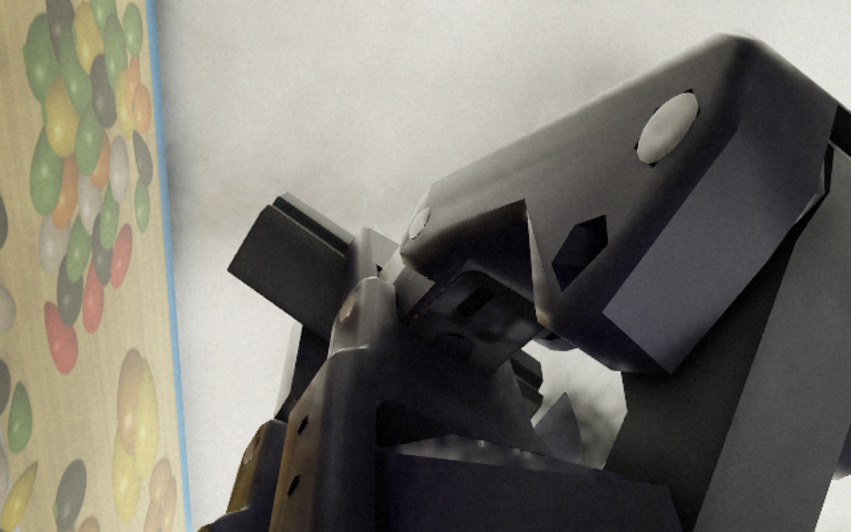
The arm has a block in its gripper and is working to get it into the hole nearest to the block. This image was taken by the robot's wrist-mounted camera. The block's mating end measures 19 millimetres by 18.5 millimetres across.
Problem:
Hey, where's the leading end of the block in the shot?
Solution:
[519, 413]
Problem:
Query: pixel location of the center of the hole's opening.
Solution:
[542, 457]
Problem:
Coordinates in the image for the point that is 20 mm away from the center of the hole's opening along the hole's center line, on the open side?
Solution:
[460, 408]
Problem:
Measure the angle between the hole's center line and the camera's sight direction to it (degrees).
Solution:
62
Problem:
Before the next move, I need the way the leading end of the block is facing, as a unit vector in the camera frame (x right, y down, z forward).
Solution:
[0.82, 0.56, 0.07]
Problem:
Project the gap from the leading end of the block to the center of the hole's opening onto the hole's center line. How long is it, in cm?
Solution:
0.4 cm
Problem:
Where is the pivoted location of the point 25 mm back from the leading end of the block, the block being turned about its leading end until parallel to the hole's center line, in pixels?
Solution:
[423, 355]
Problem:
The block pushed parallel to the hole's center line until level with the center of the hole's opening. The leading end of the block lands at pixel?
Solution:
[534, 421]
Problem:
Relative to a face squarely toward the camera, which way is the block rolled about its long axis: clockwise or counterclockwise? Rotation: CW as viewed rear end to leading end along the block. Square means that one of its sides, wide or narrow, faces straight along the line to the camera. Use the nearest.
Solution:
clockwise
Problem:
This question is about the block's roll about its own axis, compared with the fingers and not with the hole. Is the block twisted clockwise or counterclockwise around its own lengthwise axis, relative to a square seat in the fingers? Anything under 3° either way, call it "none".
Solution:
none
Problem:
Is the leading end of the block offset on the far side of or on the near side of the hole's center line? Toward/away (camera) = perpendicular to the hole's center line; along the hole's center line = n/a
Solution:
far side
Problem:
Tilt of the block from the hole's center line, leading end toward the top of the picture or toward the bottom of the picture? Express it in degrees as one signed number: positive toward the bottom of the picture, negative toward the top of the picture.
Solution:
3
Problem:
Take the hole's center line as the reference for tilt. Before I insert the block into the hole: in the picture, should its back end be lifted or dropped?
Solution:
Dropped
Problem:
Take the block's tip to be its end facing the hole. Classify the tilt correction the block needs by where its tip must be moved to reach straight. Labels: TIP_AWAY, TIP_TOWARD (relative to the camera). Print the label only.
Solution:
TIP_AWAY
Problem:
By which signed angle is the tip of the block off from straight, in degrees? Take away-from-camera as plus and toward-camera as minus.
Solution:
-7°
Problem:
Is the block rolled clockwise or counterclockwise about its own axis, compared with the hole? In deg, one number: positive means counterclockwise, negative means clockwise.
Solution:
-1
